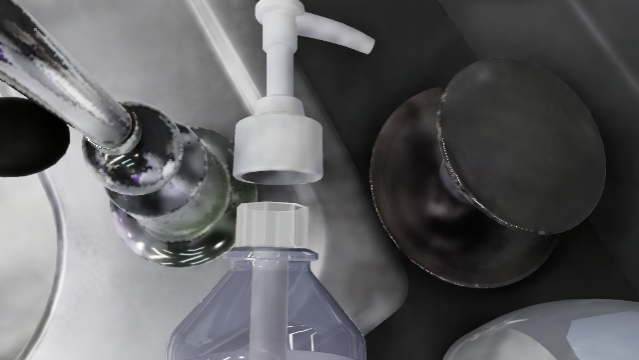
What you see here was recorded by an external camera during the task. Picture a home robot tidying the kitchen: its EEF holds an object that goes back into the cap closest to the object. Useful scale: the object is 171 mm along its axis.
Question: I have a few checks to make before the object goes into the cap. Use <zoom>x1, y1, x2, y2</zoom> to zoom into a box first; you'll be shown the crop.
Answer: <zoom>140, 30, 470, 360</zoom>
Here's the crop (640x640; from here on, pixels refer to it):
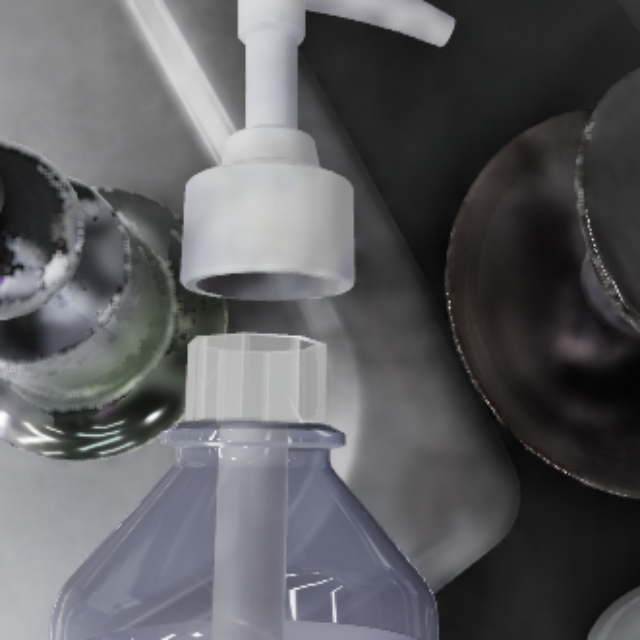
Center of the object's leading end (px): (257, 343)
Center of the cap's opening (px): (268, 286)
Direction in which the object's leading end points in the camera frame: [0.01, -0.98, 0.21]
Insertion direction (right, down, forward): [0.00, -0.98, 0.19]
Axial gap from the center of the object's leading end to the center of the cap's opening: 8.4 mm
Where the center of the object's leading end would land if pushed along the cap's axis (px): (258, 282)
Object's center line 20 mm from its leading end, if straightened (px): (253, 497)
